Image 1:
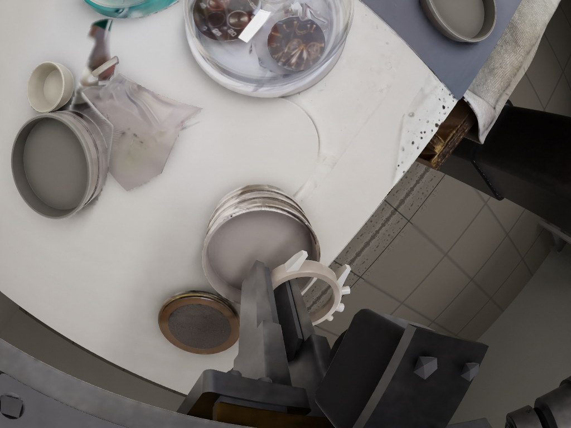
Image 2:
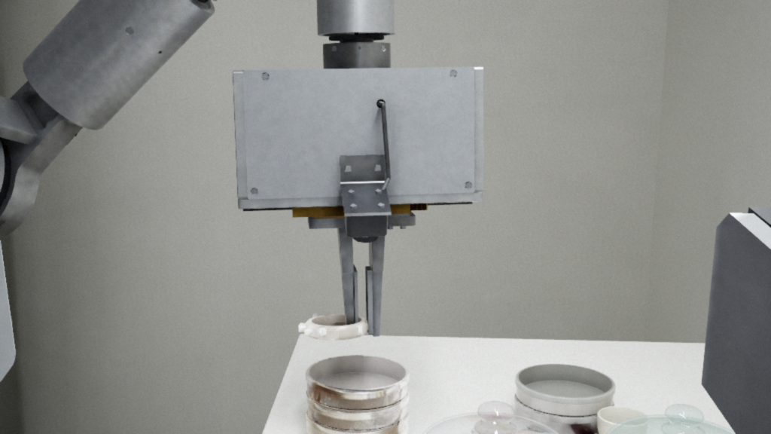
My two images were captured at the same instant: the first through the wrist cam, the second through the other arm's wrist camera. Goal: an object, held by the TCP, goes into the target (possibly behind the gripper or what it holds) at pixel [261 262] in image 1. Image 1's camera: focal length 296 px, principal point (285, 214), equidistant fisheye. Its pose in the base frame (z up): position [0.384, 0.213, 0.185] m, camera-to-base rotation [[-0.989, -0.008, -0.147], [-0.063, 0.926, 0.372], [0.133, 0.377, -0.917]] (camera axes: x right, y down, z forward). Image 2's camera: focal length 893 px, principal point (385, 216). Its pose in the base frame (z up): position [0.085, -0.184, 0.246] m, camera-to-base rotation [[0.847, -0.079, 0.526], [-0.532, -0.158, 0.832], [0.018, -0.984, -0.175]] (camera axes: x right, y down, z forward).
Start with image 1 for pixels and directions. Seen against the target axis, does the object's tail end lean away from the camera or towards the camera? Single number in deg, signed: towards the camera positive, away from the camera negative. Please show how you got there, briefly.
Leading end at (298, 290)
10 mm back along its center line: (301, 304)
If it were straight, that would be at (302, 303)
The difference has a component of 1.3 px away from the camera
At about 1.6 px/mm, that's 1.3 / 1.6 = 0.8 mm
Its tail end leans asin(0.8 / 10) = 5° that way, so its leading end points towards the camera
Answer: -5
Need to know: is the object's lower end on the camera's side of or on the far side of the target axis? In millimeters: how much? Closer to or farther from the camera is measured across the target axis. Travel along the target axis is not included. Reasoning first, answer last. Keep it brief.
Image 1: leading end at (298, 290), target at (261, 262)
Image 2: leading end at (336, 333), target at (357, 371)
Let g be the gap along the axis, d the offset away from image 1's camera, and s the offset to the right in image 1
s ≈ 16.1 mm
In image 1 it looks 16.2 mm out along the axis: 0.53 g + 0.85 d - 0.08 s = 16.2
In image 2 it looks 24.0 mm out along the axis: 0.94 g + 0.25 d - 0.23 s = 24.0
Solving: g = 28.8 mm, d = 2.6 mm
Answer: 2.6 mm to the far side
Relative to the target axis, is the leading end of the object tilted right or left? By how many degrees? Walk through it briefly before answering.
Leading end at (298, 290)
10 mm back along its center line: (301, 304)
If it were straight, that would be at (302, 303)
The difference has a component of 0.6 px left
At about 2.15 px/mm, that's 0.6 / 2.15 = 0.3 mm
Its tail end leans asin(0.3 / 10) = 2° that way, so its leading end points right
Answer: 2° right
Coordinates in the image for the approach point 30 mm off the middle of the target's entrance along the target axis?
(265, 294)
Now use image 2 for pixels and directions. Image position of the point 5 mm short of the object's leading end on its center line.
(336, 326)
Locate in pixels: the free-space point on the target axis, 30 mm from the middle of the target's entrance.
(358, 328)
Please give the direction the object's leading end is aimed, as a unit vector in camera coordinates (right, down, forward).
[0.02, 0.99, 0.10]
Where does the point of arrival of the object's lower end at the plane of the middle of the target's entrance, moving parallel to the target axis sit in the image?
(336, 376)
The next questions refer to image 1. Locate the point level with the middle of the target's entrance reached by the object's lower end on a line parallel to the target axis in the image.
(290, 260)
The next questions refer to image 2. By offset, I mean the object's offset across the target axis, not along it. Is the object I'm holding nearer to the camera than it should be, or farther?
It's nearer than it should be.
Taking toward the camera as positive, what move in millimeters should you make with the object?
-8.8 mm
